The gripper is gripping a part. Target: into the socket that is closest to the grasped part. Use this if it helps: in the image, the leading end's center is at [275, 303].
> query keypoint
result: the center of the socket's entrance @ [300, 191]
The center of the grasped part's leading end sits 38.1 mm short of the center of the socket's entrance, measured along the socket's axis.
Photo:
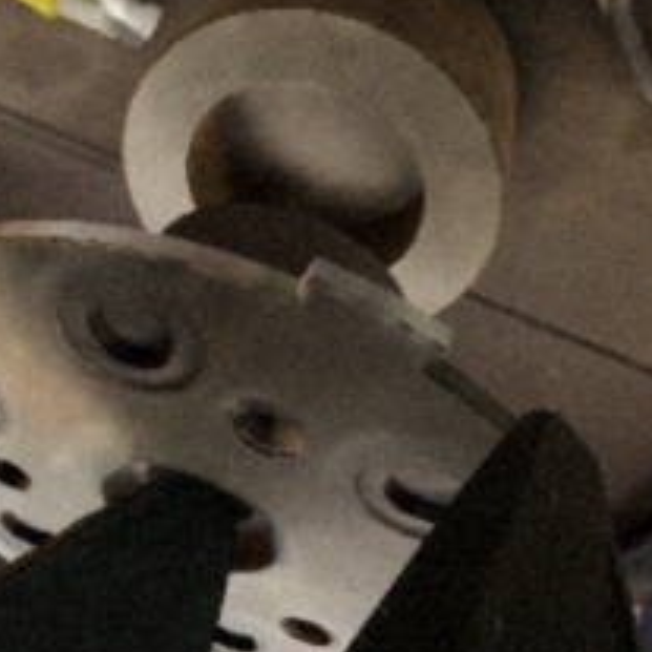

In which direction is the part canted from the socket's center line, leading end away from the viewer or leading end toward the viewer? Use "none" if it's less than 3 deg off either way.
toward
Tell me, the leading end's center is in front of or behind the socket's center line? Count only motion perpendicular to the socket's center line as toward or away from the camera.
in front
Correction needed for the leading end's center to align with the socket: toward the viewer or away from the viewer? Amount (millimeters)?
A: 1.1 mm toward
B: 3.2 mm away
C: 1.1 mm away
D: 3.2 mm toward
B
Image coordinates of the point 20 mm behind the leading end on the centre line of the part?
[238, 394]
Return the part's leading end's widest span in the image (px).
273
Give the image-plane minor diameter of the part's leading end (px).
173
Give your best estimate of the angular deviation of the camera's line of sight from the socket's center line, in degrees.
36.2
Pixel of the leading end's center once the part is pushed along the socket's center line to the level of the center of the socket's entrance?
[322, 187]
